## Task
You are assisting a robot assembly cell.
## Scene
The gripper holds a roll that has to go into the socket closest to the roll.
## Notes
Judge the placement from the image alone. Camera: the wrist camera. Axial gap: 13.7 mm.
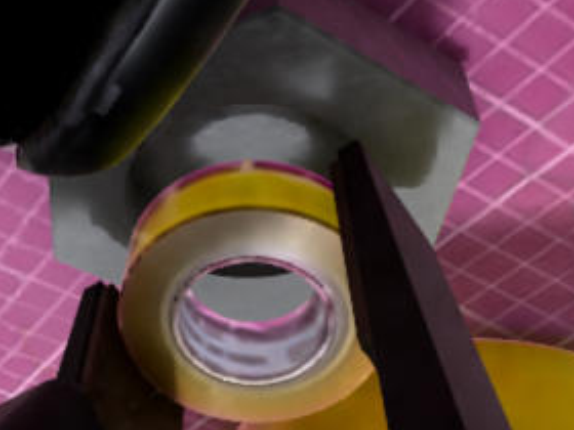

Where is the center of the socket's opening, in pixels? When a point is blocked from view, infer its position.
(248, 199)

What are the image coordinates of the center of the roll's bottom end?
(251, 267)

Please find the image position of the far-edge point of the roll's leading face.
(254, 363)

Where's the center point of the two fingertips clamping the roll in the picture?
(252, 272)

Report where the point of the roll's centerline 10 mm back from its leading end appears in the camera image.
(252, 301)

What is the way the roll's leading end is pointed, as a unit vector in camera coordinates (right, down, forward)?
[0.09, -0.47, 0.88]

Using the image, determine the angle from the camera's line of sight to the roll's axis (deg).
35

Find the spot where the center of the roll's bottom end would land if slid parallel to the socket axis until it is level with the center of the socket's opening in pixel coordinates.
(249, 212)

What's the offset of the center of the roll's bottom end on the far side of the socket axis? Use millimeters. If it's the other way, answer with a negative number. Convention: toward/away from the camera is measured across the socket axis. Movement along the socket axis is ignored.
3.6

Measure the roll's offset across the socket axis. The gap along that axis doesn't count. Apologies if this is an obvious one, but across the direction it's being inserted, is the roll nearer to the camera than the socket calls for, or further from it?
further

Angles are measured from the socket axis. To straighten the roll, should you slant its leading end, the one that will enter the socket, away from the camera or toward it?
toward
